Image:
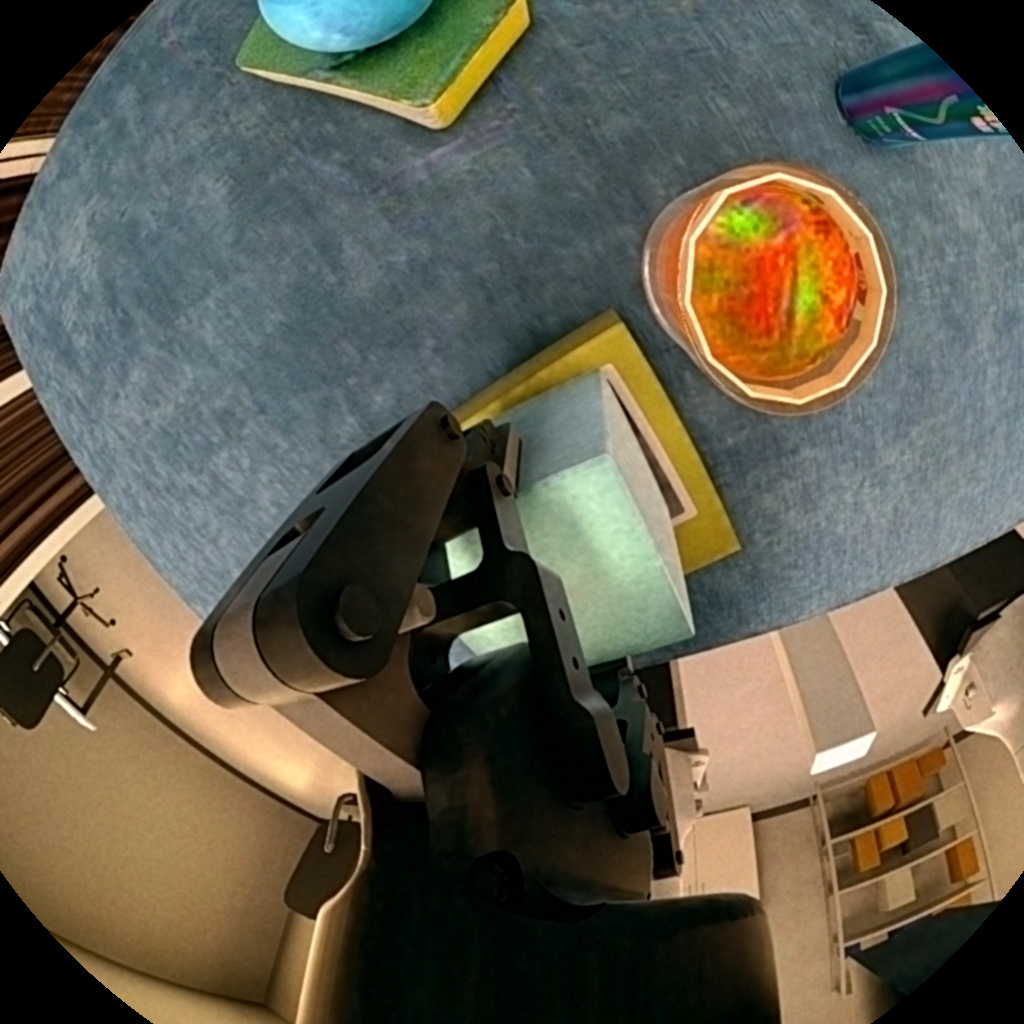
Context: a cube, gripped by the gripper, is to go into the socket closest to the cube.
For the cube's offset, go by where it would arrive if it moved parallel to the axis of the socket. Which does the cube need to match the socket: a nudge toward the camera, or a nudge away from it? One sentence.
It needs a nudge away from the camera.
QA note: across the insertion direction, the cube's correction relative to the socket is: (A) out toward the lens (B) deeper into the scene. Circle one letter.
B
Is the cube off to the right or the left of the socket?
It's off to the left.
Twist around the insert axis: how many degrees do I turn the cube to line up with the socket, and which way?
5.4°, counterclockwise
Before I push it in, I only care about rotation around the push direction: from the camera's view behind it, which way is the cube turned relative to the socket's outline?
Clockwise
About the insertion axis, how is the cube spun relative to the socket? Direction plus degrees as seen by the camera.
CW 5.4°
